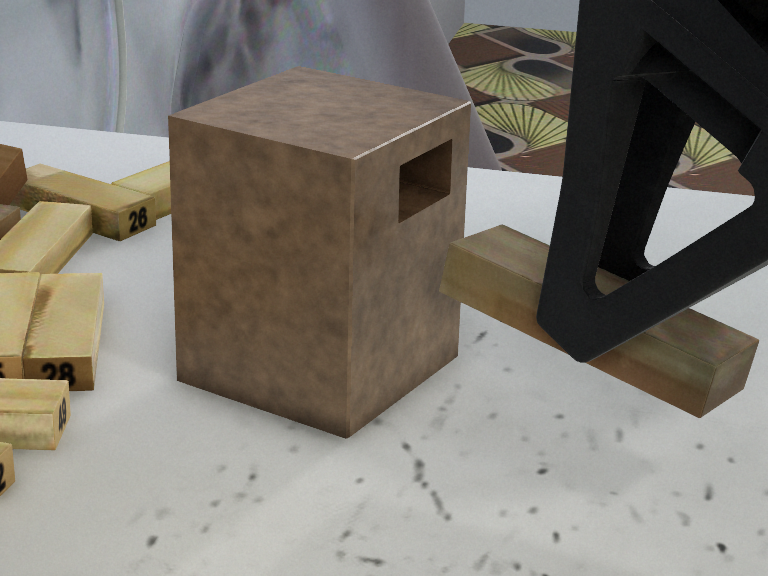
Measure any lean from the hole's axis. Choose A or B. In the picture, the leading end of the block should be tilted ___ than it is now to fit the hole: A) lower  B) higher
A
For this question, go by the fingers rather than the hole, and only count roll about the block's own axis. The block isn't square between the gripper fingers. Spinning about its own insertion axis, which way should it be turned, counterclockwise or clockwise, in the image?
clockwise
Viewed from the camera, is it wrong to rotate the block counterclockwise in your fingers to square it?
Yes
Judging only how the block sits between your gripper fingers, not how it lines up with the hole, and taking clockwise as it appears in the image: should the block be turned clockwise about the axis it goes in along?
Yes
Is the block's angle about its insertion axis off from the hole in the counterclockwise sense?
No.
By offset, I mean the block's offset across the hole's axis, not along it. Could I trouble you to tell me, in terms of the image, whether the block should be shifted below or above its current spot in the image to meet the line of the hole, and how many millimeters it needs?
Above, 14.7 mm
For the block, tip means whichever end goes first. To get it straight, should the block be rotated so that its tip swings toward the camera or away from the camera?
Toward the camera
